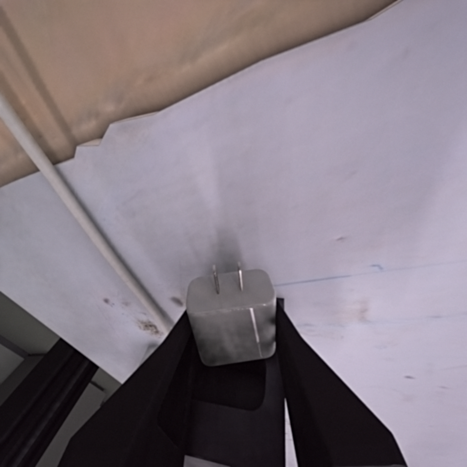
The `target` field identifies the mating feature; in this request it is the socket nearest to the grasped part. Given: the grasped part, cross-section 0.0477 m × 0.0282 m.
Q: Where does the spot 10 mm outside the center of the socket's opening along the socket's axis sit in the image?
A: (221, 365)

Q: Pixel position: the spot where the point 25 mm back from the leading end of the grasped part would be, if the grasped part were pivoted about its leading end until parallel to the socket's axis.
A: (234, 319)

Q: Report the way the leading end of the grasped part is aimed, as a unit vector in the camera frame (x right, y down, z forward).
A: [0.09, 0.86, 0.50]

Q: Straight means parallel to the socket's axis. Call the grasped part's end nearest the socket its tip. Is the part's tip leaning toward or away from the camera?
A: It's leaning toward the camera.

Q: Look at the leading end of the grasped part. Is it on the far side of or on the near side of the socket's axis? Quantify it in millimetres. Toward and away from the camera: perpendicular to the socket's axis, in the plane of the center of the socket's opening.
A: 15 mm to the far side

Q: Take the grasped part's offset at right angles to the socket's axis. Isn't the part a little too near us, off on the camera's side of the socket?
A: No

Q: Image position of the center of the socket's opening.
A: (223, 373)

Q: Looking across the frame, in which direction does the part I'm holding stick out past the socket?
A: To the right.

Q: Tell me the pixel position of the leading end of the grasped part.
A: (237, 342)

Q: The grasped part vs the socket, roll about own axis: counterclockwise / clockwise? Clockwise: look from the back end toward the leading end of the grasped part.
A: counterclockwise

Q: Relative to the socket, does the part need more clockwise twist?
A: Yes.

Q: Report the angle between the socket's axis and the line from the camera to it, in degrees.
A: 24

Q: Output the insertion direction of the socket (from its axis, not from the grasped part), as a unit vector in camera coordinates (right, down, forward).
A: [0.08, 0.83, 0.56]

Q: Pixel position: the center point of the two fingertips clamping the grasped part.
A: (233, 307)

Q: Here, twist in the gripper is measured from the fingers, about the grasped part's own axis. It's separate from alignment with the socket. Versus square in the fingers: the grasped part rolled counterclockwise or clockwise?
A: counterclockwise

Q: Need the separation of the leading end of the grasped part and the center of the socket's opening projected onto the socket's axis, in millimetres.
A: 3

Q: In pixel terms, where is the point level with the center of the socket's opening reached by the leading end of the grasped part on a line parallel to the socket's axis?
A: (237, 345)
